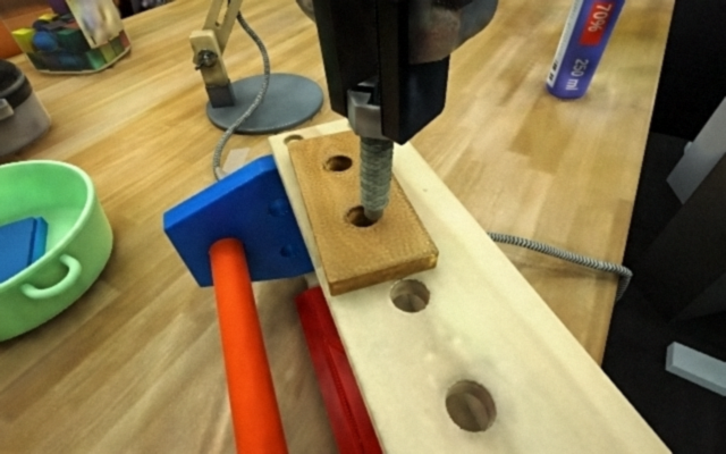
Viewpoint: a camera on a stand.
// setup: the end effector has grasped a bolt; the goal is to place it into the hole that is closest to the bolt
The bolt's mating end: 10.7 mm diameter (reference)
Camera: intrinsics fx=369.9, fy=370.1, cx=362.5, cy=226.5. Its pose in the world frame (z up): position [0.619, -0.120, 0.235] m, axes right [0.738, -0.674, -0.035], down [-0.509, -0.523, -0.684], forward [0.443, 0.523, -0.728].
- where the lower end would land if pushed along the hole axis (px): [373, 218]
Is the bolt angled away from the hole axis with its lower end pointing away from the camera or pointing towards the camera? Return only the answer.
away
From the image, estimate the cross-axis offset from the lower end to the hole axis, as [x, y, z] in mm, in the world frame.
[-2.0, 4.2, 0.0]
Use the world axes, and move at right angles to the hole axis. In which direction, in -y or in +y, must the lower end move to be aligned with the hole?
+y
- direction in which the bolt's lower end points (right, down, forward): [-0.01, 0.66, 0.75]
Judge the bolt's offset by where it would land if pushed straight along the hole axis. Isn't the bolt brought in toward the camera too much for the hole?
Yes
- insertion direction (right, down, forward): [0.03, 0.68, 0.73]
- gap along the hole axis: 2.6 mm
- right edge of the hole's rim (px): [378, 215]
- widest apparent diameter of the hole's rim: 31 px
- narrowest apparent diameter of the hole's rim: 22 px
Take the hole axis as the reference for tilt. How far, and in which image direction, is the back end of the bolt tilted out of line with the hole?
2° to the right
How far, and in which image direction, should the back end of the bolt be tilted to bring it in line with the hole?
2° to the left
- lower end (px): [373, 213]
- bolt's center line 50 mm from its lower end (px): [379, 95]
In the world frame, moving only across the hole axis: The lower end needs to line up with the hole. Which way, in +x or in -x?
-x
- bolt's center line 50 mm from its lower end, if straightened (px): [371, 91]
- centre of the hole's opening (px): [363, 215]
